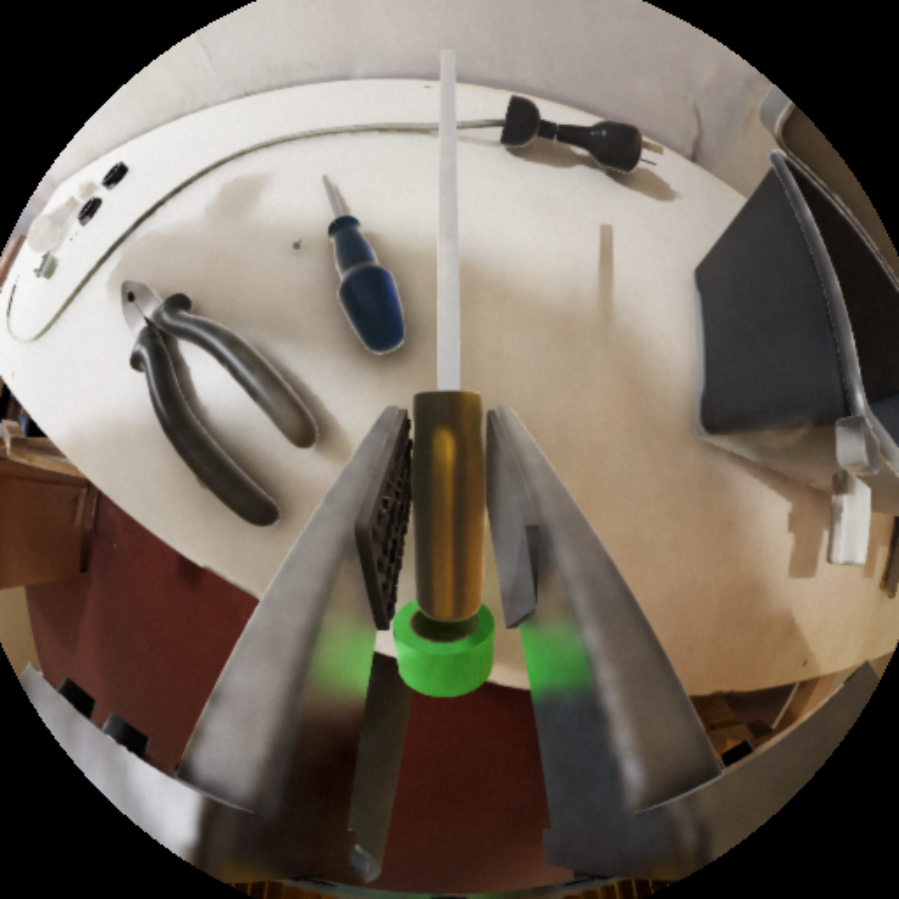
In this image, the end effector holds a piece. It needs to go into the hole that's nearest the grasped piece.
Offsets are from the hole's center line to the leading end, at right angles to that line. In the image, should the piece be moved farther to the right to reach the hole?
No

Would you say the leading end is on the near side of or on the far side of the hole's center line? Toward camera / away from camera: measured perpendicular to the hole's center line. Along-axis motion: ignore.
Near side

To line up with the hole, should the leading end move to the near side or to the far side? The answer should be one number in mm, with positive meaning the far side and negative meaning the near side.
4

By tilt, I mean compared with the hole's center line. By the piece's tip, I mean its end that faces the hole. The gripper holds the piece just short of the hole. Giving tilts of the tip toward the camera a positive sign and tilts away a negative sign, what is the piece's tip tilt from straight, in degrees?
+1.8°

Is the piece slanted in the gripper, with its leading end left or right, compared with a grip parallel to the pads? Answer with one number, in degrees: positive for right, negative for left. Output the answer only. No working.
0.3

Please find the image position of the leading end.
[449, 609]

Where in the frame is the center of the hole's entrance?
[443, 621]

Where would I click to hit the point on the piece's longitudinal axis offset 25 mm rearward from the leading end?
[448, 536]

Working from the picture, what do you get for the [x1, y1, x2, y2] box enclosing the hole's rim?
[411, 603, 475, 641]

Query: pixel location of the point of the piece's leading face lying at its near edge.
[450, 626]

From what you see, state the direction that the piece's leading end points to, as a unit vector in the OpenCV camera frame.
[0.01, 0.99, 0.13]

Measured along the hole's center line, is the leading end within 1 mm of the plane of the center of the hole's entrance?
No

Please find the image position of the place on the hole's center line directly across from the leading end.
[442, 602]

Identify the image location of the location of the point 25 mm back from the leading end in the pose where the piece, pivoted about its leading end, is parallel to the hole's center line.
[446, 537]

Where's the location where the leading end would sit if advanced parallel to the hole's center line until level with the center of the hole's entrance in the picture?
[449, 628]

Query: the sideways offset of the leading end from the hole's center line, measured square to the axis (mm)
5
